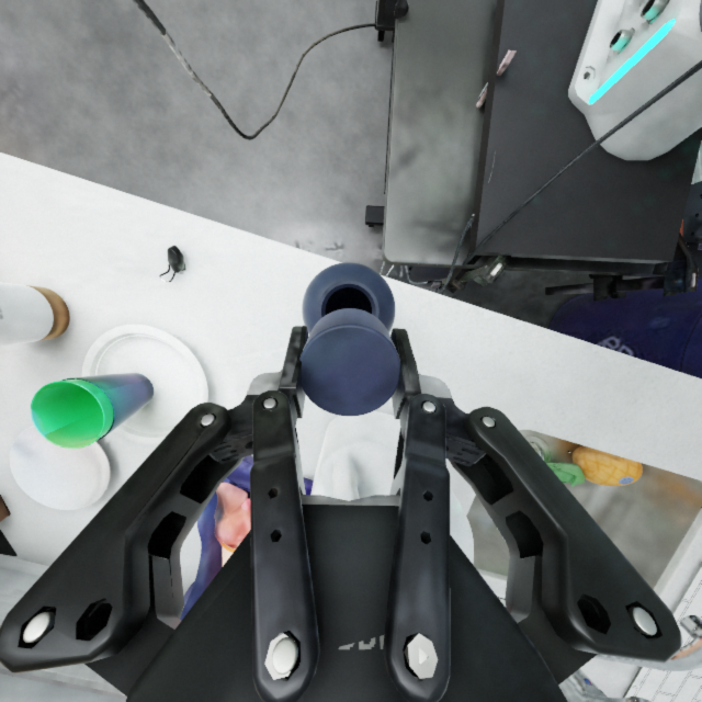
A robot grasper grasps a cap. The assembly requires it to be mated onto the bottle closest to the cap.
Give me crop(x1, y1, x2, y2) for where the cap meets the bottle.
crop(240, 230, 450, 440)
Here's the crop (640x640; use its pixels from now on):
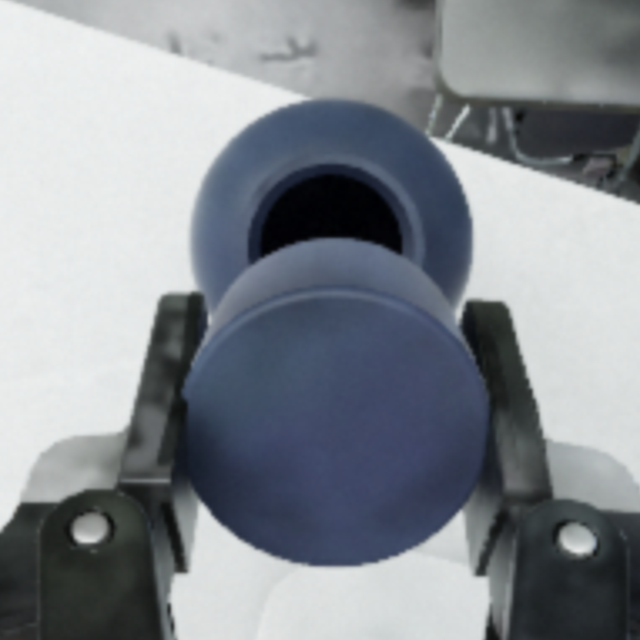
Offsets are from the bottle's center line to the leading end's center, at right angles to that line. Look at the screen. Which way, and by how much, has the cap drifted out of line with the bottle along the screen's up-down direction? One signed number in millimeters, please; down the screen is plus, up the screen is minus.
+18.2 mm
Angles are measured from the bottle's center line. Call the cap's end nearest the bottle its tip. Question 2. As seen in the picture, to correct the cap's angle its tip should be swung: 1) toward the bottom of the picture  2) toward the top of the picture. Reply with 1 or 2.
1
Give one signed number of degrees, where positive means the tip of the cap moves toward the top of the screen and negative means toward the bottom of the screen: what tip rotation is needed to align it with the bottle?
-13
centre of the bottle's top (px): (330, 249)
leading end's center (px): (334, 361)
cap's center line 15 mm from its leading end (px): (334, 399)
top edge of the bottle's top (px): (330, 151)
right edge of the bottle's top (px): (425, 249)
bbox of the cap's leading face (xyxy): [207, 237, 461, 472]
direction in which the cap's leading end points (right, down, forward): [-0.01, -0.38, 0.92]
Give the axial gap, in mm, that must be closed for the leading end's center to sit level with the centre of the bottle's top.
Can't tell exactly from nearly end-on: about 21 to 37 mm. A look from the side would help.
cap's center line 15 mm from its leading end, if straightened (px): (334, 377)
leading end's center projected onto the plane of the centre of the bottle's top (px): (333, 342)
